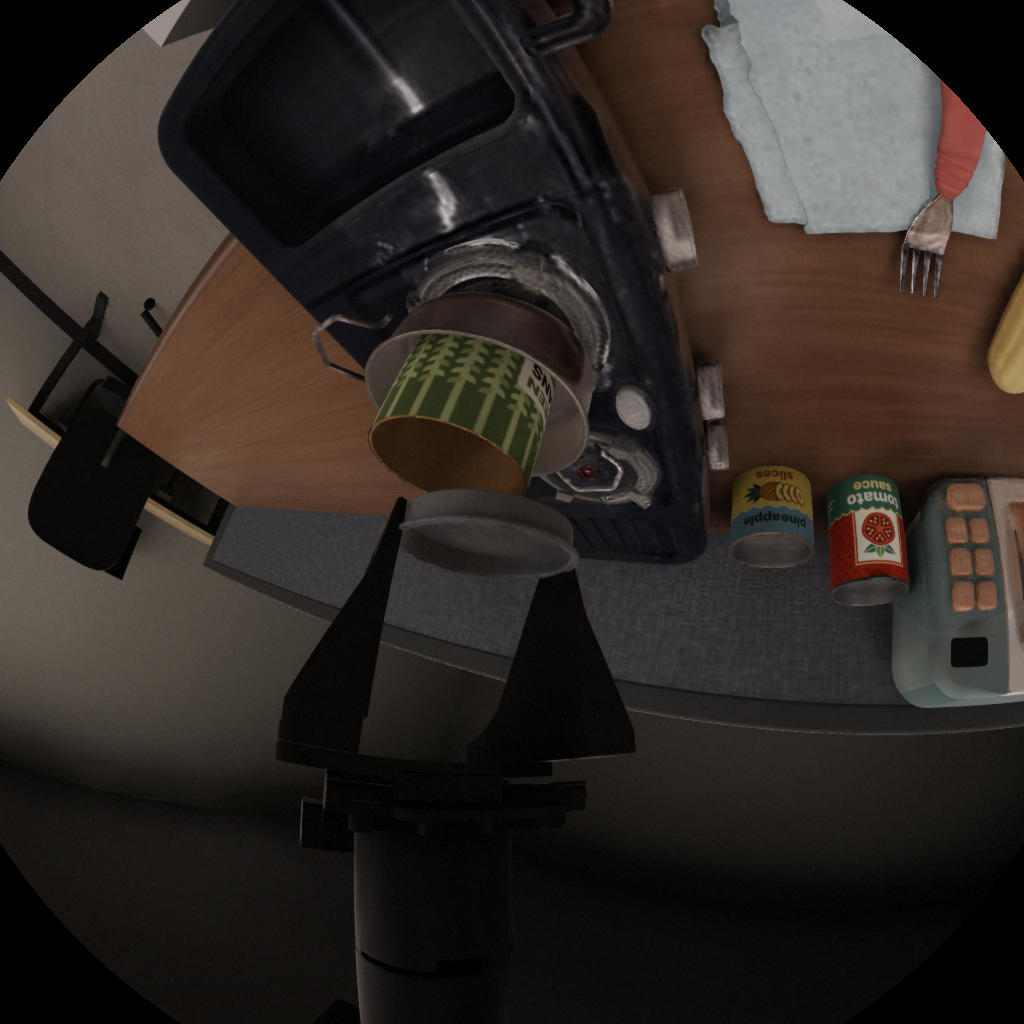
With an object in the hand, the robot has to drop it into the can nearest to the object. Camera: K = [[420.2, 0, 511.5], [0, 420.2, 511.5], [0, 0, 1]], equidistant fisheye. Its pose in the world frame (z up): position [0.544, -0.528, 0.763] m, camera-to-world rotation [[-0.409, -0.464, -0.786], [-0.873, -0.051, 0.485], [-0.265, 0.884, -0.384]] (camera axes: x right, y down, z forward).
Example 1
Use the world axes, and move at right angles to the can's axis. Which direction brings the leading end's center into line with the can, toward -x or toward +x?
+x

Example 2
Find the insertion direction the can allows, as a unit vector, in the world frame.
[0.00, 0.00, -1.00]

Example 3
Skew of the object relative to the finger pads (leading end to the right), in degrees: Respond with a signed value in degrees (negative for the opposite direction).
0

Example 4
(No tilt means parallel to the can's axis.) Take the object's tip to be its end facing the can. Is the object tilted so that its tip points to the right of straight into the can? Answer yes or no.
no

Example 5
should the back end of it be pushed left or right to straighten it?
left

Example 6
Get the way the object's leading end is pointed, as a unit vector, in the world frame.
[0.08, 0.14, -0.99]

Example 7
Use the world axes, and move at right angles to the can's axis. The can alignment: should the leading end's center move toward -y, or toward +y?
+y
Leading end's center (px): [488, 525]
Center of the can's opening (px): [446, 467]
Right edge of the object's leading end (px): [567, 540]
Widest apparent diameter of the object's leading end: 169 px
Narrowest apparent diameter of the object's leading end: 60 px
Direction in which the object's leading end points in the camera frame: [0.11, -0.92, 0.38]
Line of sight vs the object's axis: 70 degrees
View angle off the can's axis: 65 degrees
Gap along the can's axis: 17.5 mm
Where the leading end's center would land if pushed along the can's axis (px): [502, 482]
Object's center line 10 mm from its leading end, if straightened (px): [480, 551]
